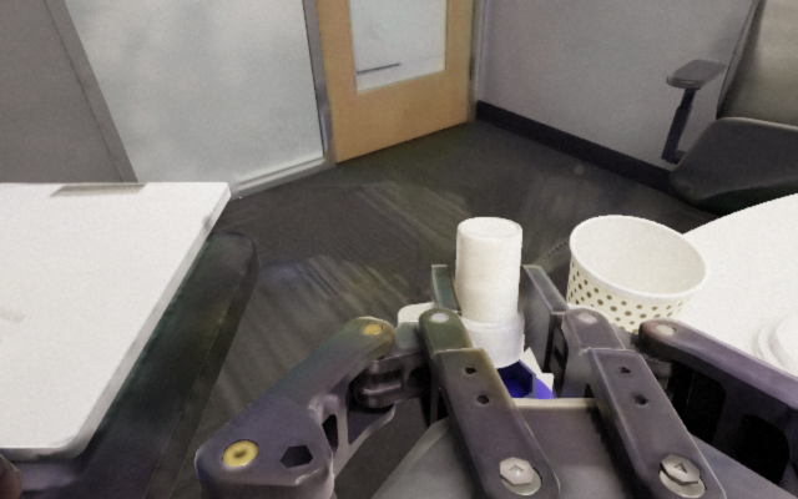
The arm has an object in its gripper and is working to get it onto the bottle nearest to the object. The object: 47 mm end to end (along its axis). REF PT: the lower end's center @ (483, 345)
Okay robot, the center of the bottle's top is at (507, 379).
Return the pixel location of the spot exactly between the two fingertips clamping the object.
(482, 288)

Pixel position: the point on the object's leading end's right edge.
(523, 351)

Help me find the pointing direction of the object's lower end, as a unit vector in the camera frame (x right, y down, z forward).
[0.02, 0.92, 0.38]

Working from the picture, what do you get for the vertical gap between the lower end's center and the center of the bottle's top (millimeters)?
16 mm

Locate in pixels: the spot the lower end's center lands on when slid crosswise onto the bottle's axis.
(512, 351)

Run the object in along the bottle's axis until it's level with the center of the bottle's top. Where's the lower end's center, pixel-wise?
(480, 373)

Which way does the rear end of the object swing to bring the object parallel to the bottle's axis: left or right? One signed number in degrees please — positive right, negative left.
3

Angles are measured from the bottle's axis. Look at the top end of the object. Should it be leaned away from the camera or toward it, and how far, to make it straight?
Toward the camera, 13 degrees

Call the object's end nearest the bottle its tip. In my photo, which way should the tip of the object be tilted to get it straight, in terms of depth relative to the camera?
Away from the camera

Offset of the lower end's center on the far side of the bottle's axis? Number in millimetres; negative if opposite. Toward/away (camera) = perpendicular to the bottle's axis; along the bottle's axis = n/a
0
